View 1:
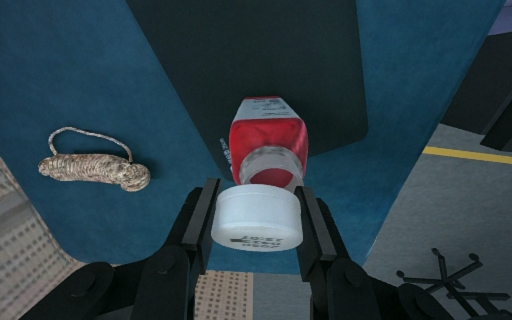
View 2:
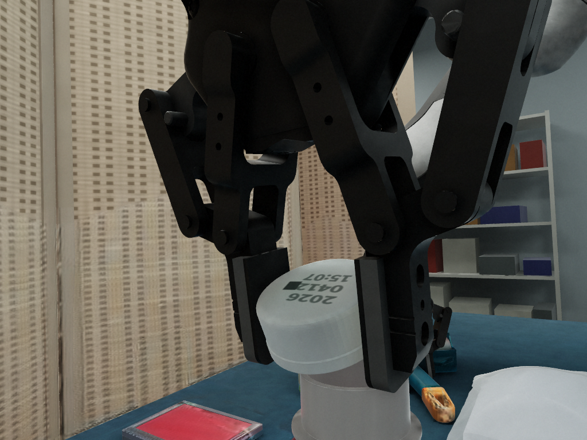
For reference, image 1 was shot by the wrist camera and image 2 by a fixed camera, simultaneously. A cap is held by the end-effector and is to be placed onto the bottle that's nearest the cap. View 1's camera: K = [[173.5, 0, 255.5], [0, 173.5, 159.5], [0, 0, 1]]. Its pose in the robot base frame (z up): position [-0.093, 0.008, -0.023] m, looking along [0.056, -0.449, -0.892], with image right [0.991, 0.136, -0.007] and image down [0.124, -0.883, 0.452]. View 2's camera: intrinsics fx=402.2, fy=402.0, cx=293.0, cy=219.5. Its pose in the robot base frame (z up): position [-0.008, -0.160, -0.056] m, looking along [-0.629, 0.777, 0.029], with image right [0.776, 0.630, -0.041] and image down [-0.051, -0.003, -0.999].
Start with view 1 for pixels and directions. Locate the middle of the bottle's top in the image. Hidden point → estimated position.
(273, 192)

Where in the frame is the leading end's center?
(258, 205)

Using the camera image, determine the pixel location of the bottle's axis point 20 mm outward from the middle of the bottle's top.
(277, 219)

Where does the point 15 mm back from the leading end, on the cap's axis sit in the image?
(256, 237)

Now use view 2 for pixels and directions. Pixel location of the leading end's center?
(328, 331)

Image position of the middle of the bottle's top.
(352, 368)

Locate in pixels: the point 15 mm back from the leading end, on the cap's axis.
(315, 292)

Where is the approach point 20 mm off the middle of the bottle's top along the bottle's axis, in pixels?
(350, 304)

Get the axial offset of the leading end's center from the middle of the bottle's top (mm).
10.9 mm

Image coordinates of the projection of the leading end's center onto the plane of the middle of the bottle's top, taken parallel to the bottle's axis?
(329, 364)

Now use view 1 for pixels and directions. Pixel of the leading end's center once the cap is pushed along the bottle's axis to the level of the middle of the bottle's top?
(257, 191)

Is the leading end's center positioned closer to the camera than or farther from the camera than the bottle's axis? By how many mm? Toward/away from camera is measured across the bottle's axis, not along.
Closer, 1.0 mm

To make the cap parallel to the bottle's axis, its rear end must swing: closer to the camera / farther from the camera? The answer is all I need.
Closer

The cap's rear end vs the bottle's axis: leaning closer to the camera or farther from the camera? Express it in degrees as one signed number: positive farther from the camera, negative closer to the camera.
23.8

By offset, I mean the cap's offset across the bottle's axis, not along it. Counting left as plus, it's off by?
8.4 mm

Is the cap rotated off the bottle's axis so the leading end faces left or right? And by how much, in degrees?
Right, 4.3°
